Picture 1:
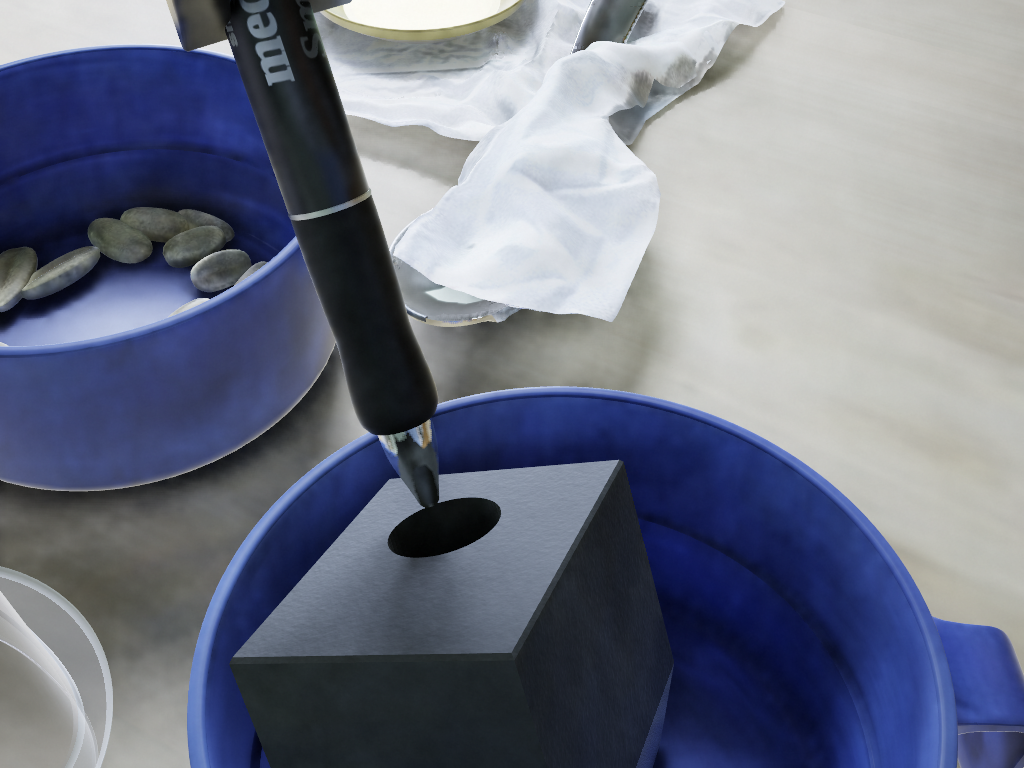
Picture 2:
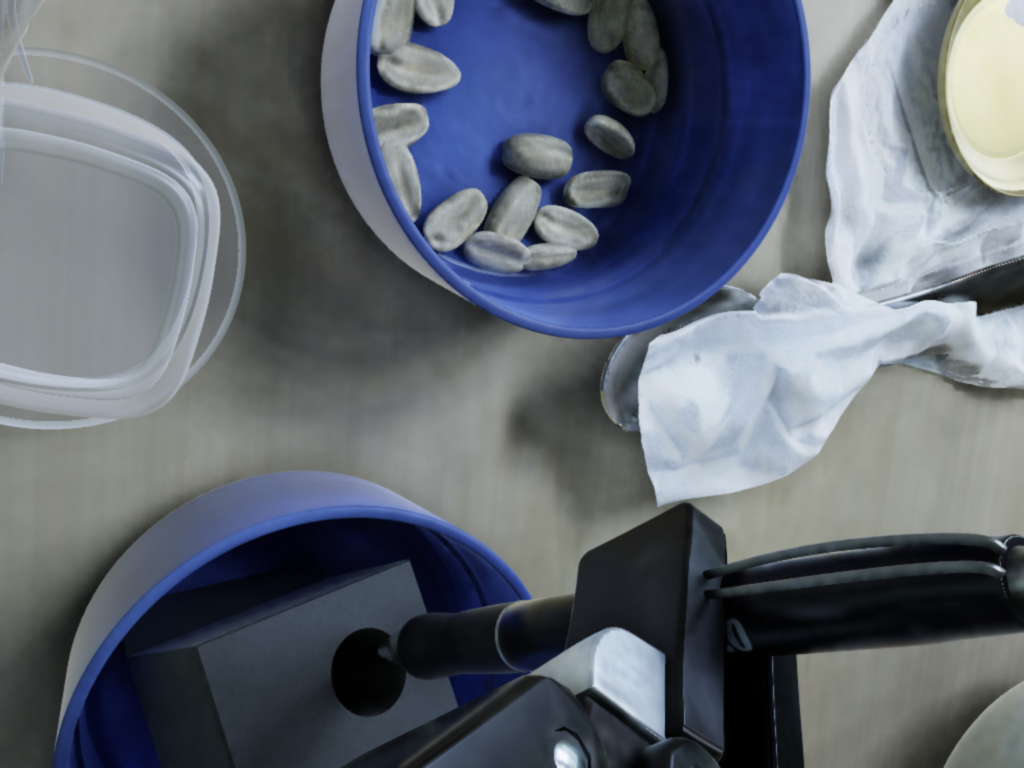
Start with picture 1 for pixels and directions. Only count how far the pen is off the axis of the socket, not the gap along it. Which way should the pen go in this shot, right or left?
It should go right.
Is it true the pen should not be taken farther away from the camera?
Yes
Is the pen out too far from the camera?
Yes
